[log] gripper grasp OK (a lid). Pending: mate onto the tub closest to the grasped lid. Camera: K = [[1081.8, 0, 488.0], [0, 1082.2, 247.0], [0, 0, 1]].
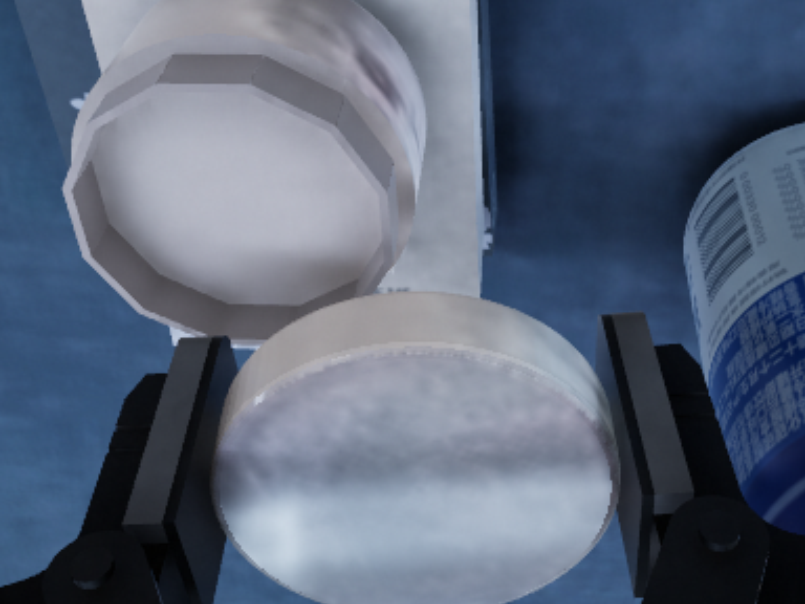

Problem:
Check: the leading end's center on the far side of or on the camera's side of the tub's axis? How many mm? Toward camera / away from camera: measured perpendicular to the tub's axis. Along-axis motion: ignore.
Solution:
Far side, 13 mm
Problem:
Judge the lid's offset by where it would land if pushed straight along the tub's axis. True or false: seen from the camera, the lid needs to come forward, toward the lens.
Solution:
True
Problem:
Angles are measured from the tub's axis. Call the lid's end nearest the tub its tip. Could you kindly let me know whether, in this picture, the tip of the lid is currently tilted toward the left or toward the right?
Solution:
The tip is tilted toward the left.
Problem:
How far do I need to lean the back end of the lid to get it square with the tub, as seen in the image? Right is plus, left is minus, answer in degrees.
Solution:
-4.7°
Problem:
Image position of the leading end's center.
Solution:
[418, 435]
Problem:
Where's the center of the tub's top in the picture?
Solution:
[230, 227]
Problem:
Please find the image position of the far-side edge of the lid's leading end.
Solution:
[378, 553]
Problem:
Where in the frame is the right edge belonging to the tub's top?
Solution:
[392, 266]
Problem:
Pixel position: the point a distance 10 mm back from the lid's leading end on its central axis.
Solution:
[417, 487]
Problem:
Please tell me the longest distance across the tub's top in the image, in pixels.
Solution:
337 px
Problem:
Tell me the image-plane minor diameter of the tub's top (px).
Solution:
256 px
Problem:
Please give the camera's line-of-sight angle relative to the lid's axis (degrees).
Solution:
47.1°
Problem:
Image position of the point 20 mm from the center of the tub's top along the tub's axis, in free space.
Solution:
[197, 309]
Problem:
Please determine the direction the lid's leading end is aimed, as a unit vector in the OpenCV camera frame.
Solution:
[-0.04, -0.61, 0.79]
